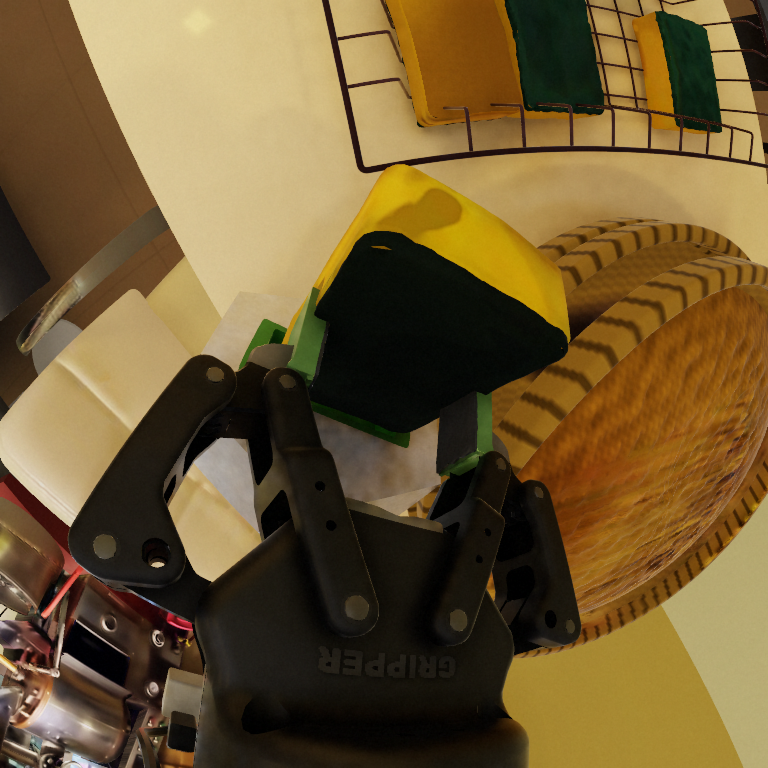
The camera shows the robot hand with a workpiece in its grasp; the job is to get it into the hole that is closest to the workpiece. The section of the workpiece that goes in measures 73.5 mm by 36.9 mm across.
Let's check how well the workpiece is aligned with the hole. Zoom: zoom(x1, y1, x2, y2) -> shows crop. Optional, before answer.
zoom(230, 130, 600, 500)
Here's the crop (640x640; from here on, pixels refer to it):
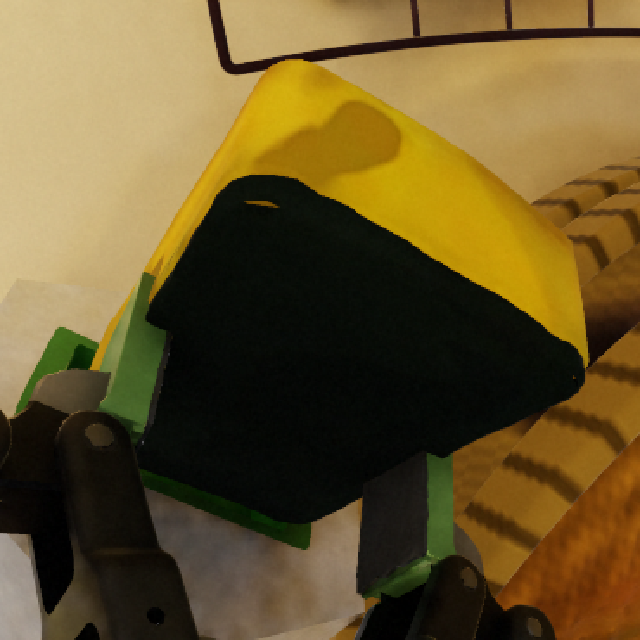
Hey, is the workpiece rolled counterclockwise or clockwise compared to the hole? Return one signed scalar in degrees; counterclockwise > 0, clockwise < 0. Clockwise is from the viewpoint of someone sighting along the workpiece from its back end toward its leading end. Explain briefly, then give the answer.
Across its leading end, its midline runs from x=93, y=387 to x=300, y=472
Matched to the hole, that would run from x=95, y=383 to x=300, y=475
So it's rolled about 2° counterclockwise
Answer: +2
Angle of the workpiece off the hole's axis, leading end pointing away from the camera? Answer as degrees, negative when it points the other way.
+20
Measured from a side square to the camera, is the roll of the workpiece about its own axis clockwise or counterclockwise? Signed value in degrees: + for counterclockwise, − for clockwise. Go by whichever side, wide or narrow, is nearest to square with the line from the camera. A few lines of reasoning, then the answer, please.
Across its leading end, its midline runs from x=93, y=387 to x=300, y=472
Square to the camera, that would run from x=123, y=346 to x=280, y=515
So it's rolled about 28° counterclockwise
Answer: +28
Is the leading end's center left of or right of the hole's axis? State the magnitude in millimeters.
4.8 mm right
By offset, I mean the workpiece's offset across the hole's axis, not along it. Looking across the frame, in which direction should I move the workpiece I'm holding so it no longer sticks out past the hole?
To the left.
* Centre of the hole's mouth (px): x=178, y=435
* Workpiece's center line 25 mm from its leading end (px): x=238, y=397
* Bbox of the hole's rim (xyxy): [39, 342, 291, 533]
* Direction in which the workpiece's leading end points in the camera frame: [-0.46, 0.34, 0.82]
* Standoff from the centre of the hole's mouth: 6.2 mm
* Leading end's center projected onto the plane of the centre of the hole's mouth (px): x=192, y=444
